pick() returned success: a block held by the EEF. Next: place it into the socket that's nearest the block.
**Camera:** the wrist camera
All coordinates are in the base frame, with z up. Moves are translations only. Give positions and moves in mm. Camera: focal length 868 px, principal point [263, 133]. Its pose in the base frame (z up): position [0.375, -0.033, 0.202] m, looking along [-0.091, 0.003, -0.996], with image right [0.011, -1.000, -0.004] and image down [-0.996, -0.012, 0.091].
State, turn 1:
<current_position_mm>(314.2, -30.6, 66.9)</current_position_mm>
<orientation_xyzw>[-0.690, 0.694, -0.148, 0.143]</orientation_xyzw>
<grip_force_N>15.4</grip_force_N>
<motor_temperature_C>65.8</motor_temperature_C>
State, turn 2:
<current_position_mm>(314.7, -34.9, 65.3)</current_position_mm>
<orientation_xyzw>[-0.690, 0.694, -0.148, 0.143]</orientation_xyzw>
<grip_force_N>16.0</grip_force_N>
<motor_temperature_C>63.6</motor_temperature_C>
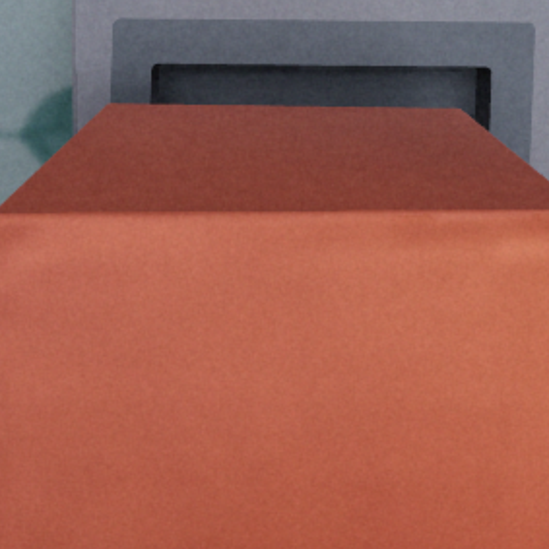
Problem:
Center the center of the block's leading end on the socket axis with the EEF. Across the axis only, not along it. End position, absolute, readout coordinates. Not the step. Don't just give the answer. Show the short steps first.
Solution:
Now at (314.7, -34.9, 65.3)
Move by (5.3, -7.8, 0.0)
x: 314.7 + 5.3 = 320.0
y: -34.9 - 7.8 = -42.7
z: 65.3 + 0.0 = 65.3
So: (320.0, -42.7, 65.3)
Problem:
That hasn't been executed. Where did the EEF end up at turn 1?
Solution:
(314.2, -30.6, 66.9)
